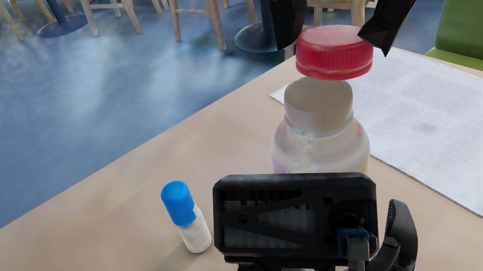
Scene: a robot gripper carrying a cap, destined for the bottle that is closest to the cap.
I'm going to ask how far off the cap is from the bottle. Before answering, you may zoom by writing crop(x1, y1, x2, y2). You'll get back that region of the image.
crop(230, 0, 430, 200)
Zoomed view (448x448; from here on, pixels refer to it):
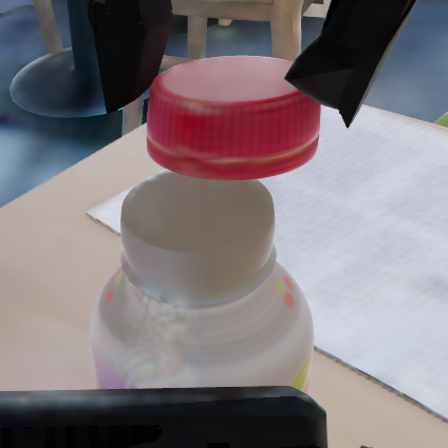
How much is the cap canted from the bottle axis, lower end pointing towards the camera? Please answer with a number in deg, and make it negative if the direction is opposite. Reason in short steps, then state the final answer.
Lower end at x=229, y=146
10 mm back along its center line: x=232, y=108
If it were straight, that would be at x=230, y=110
The difference has a component of 3.0 px away from the camera
At about 2.0 px/mm, that's 3.0 / 2.0 = 1.5 mm
Its back end leans asin(1.5 / 10) = 9° that way, so its lower end points towards the camera
Final answer: 9
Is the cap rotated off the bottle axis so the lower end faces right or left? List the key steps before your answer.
Lower end at x=229, y=146
10 mm back along its center line: x=232, y=108
If it were straight, that would be at x=230, y=110
The difference has a component of 1.8 px right
At about 4.26 px/mm, that's 1.8 / 4.26 = 0.4 mm
Its back end leans asin(0.4 / 10) = 2° that way, so its lower end points left
Final answer: Left
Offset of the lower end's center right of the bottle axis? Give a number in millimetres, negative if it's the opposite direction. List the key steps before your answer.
Lower end at x=229, y=146, bottle at x=195, y=205
Gap along the axis ≈ 8.9 mm
Pushed straight on, it lands at x=229, y=176
Its miss has a component of 34.0 px right
Scale that way ≈ 4.05 px/mm
Offset = 34.0 / 4.05 = 8.4 mm
Final answer: 8.4
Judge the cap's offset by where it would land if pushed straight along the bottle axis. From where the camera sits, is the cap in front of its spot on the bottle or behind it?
behind
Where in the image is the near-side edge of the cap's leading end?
x=232, y=181
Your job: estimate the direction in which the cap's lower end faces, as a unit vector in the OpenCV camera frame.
[0.09, 0.83, 0.55]
